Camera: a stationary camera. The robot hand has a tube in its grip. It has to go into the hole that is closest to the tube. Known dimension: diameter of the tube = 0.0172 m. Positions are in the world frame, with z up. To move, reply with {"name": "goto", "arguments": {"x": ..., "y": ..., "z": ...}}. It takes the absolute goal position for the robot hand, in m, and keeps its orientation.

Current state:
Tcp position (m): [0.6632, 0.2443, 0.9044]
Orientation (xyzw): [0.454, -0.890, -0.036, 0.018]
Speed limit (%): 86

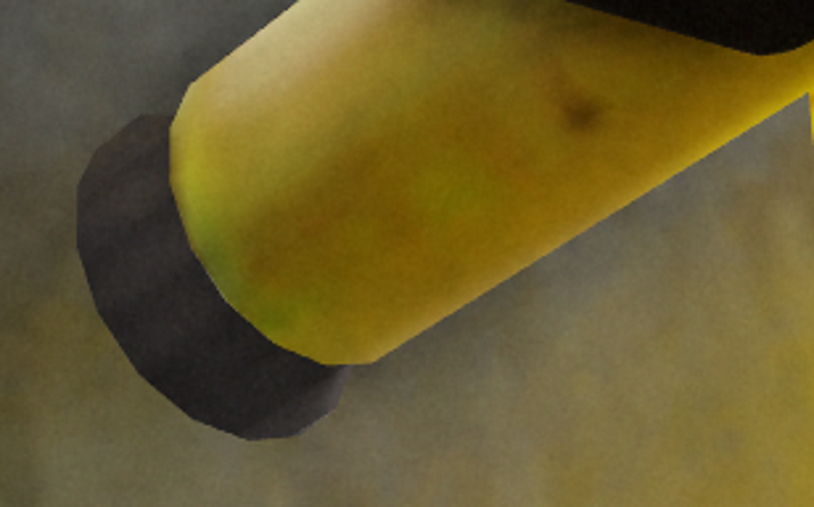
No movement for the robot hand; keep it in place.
{"name": "goto", "arguments": {"x": 0.6632, "y": 0.2443, "z": 0.9044}}
